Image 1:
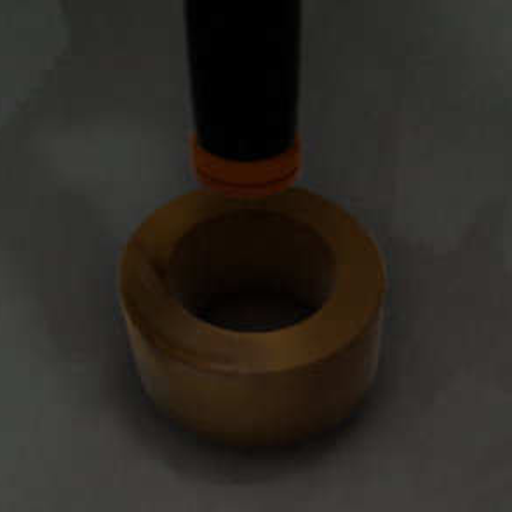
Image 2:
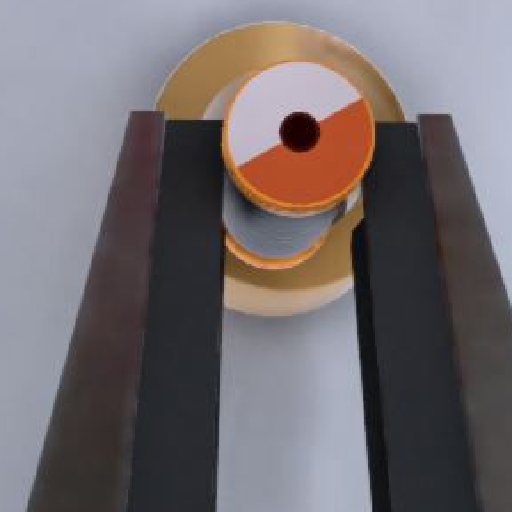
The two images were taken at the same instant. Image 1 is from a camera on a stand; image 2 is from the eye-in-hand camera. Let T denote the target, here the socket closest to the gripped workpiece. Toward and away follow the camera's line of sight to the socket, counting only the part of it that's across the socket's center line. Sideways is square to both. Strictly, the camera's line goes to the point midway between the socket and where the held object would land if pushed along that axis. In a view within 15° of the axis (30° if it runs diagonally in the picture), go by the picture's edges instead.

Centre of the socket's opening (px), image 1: (253, 267)
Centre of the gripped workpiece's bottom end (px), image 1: (247, 169)
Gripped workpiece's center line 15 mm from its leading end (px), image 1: (245, 84)
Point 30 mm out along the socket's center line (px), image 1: (242, 113)
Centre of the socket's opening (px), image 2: (282, 151)
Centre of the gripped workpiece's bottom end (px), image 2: (273, 211)
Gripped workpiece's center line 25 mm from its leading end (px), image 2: (283, 182)
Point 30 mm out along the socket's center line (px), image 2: (306, 91)
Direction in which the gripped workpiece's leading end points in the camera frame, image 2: [-0.10, 0.28, 0.96]
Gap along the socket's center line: 10.2 mm
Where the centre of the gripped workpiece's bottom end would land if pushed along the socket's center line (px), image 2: (266, 227)
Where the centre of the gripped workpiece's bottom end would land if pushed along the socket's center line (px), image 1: (250, 215)

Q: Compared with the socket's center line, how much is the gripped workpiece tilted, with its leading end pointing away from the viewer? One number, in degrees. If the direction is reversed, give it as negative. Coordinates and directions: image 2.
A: 6

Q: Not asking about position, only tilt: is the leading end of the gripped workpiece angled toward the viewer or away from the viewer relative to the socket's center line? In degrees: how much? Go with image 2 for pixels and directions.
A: 6° away

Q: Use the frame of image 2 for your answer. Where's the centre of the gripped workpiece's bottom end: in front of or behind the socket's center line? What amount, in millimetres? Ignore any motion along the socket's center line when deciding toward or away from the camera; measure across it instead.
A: 12.4 mm in front

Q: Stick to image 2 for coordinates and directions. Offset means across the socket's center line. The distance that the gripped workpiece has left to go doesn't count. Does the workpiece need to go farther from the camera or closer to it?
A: Farther from the camera, by 12.4 mm.

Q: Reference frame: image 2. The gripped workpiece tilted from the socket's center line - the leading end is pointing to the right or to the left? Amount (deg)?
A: 1° right

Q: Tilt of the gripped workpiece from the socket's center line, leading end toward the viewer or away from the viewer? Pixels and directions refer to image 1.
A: Toward

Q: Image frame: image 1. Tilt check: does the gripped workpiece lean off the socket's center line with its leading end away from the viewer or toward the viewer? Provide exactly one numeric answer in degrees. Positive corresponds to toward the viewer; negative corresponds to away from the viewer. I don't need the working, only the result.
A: 6
